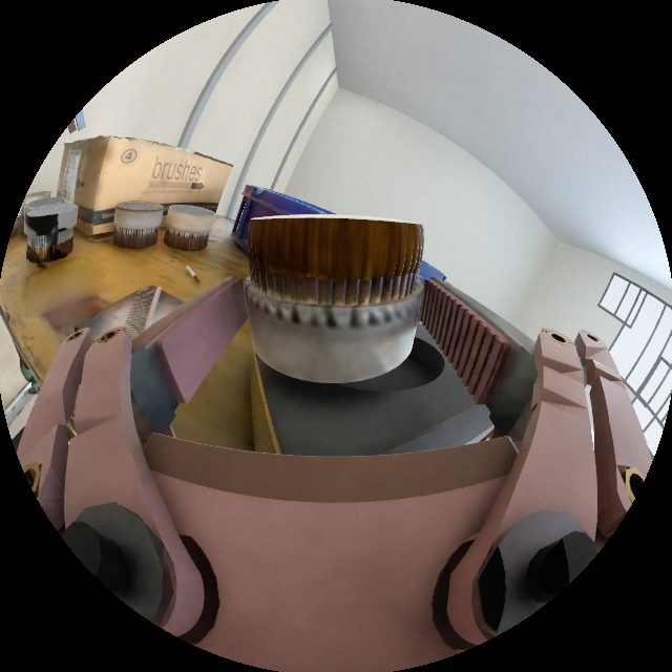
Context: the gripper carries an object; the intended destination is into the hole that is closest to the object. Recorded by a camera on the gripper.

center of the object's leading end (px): [332, 330]
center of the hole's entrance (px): [372, 350]
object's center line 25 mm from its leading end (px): [333, 283]
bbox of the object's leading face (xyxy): [252, 300, 412, 384]
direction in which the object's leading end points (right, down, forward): [-0.03, 0.86, 0.51]
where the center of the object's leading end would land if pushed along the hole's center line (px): [331, 355]
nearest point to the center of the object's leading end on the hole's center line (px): [374, 326]
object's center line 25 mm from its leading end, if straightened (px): [334, 281]
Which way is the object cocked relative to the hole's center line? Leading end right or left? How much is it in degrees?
1 deg left
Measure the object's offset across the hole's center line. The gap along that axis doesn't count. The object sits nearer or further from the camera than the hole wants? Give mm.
Nearer, 11.5 mm.
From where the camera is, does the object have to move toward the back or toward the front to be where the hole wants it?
back
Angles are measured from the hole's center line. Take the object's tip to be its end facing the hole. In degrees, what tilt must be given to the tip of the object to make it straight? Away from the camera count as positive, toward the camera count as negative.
-10°
